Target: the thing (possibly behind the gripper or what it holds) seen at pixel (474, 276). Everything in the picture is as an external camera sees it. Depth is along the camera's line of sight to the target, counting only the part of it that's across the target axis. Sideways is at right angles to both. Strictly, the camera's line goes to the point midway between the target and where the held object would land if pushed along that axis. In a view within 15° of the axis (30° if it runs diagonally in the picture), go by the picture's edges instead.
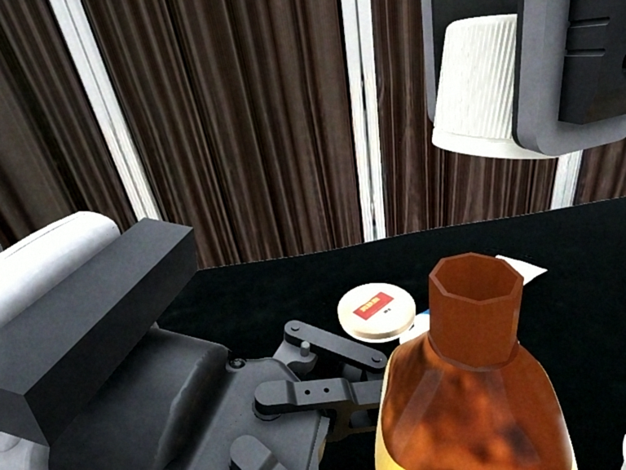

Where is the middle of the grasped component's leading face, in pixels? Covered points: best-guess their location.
[496, 145]
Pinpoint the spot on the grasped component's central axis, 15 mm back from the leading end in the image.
[510, 75]
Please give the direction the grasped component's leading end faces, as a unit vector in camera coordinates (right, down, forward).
[0.00, 0.91, 0.40]
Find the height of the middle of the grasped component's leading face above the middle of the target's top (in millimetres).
34 mm
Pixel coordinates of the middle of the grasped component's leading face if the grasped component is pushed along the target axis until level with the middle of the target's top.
[487, 265]
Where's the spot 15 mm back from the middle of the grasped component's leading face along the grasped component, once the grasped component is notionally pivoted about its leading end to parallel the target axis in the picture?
[502, 76]
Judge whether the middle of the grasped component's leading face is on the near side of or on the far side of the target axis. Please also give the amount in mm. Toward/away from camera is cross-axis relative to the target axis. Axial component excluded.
Far side, 5 mm
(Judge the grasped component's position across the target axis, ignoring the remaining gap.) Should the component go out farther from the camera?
No
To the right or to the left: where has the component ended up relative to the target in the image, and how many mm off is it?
To the right, 3 mm
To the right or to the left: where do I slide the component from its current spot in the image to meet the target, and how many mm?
To the left, 3 mm
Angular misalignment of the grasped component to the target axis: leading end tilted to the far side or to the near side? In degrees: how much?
Near side, 8.1 degrees
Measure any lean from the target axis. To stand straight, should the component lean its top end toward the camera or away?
toward
